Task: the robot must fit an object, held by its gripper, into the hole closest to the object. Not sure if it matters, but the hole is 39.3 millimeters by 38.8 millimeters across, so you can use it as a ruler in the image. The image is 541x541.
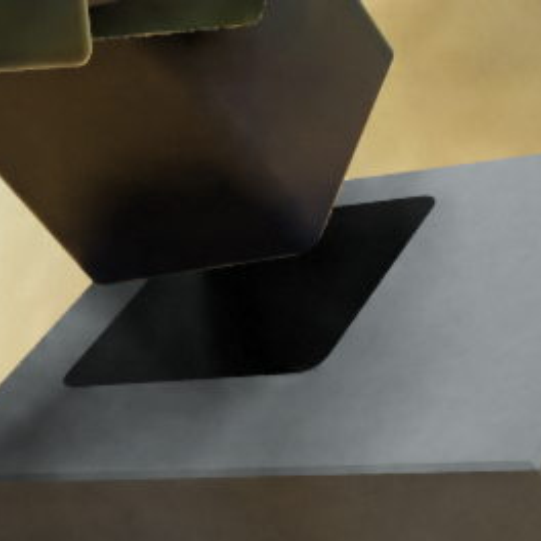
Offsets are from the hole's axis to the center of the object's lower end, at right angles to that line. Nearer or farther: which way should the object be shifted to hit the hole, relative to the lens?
Nearer
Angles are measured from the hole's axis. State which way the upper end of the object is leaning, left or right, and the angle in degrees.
Left, 11 degrees
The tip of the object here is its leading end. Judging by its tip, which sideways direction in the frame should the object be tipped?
Left
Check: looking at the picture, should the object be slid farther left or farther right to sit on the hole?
Farther left
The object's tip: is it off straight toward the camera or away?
Away, by 10°.
